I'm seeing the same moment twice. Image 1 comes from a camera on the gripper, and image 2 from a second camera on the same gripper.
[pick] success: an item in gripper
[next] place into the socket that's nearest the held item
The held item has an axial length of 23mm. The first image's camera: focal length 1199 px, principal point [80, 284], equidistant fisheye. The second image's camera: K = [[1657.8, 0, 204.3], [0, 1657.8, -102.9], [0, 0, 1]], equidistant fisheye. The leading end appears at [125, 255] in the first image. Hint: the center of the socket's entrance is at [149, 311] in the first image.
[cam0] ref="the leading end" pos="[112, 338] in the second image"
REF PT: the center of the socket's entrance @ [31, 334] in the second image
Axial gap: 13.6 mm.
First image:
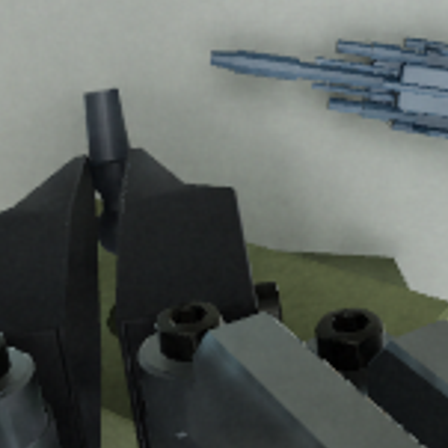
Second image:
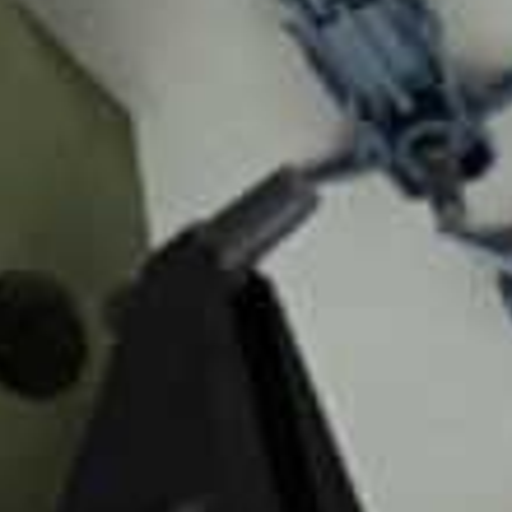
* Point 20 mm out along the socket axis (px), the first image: [108, 203]
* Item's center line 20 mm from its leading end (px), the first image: [103, 112]
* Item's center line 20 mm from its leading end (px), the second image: [276, 207]
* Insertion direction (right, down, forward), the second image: [-0.62, 0.44, 0.65]
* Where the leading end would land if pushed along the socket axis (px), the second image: [28, 374]
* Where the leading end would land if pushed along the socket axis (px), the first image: [153, 327]
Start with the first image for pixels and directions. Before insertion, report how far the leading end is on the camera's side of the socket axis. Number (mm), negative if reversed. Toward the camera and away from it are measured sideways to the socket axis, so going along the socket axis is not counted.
+4
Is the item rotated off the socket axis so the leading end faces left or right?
Left
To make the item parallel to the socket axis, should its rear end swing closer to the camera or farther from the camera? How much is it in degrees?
Closer, 22 degrees
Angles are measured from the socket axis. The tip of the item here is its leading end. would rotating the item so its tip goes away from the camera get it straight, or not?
yes
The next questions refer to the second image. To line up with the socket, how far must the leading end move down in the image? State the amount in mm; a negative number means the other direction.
-3
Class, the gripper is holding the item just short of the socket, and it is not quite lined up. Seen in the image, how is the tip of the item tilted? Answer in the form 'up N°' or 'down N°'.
down 13°
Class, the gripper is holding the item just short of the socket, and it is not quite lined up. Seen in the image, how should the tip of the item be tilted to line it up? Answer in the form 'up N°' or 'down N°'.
up 13°
